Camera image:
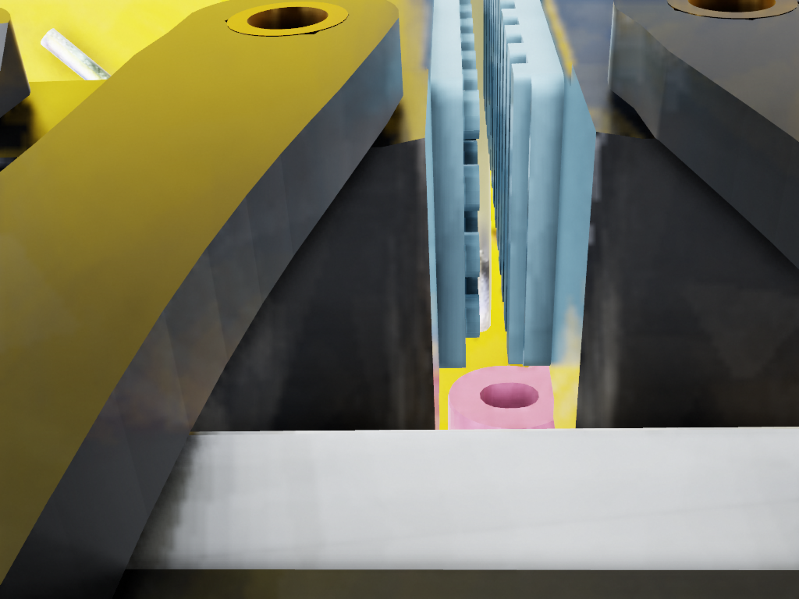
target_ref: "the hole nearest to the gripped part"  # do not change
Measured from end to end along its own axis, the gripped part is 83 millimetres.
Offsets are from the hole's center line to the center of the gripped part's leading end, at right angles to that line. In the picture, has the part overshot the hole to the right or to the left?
It has overshot to the left.
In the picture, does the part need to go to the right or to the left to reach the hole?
It needs to go to the right.
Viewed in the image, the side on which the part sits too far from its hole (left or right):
Left
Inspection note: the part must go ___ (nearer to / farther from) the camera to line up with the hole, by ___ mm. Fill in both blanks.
Farther from, 3.3 mm
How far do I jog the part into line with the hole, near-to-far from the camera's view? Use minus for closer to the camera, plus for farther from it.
+3.3 mm
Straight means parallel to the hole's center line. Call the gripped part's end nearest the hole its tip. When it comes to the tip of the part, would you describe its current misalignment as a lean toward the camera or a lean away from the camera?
Away
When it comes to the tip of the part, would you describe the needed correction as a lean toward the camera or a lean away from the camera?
Toward
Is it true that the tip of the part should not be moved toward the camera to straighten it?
No
